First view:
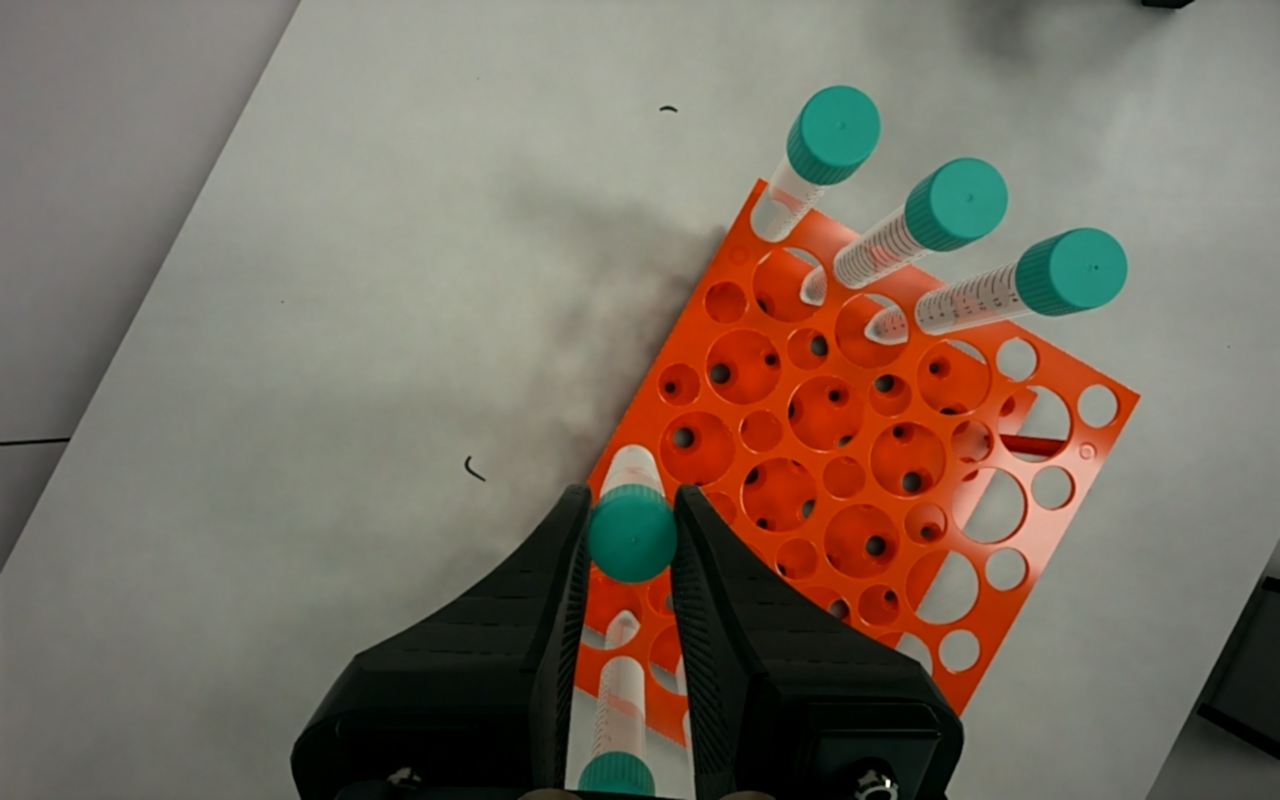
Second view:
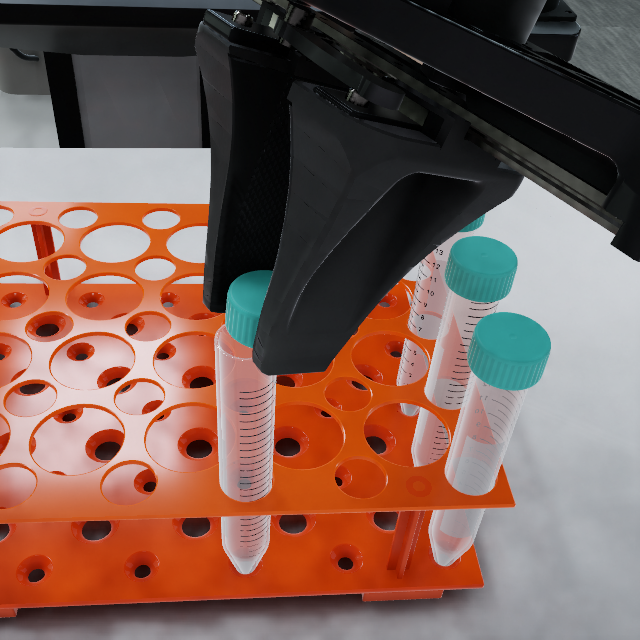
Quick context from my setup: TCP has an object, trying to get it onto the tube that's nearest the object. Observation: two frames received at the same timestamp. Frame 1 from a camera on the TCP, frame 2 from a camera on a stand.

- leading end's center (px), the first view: [632, 525]
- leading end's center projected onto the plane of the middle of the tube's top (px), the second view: [265, 331]
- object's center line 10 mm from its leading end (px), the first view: [632, 539]
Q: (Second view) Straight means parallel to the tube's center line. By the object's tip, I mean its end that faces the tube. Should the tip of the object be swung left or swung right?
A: It should be swung right.
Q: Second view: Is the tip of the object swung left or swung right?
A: It's swung left.
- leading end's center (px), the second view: [265, 324]
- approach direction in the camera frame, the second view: [-0.07, 0.75, 0.66]
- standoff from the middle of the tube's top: 2.4 mm
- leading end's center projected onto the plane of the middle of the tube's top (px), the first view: [632, 522]
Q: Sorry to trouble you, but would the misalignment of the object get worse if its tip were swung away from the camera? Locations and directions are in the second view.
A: No
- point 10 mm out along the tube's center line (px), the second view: [246, 310]
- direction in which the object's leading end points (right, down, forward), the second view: [-0.13, 0.77, 0.62]
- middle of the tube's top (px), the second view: [246, 338]
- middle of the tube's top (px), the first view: [632, 499]
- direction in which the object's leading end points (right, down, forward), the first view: [-0.01, -0.07, 1.00]
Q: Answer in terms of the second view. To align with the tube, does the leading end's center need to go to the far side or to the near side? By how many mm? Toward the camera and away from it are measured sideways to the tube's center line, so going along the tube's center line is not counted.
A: 3.2 mm to the near side
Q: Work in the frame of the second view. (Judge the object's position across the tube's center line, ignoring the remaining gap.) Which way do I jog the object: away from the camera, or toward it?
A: toward
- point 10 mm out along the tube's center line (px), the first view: [632, 508]
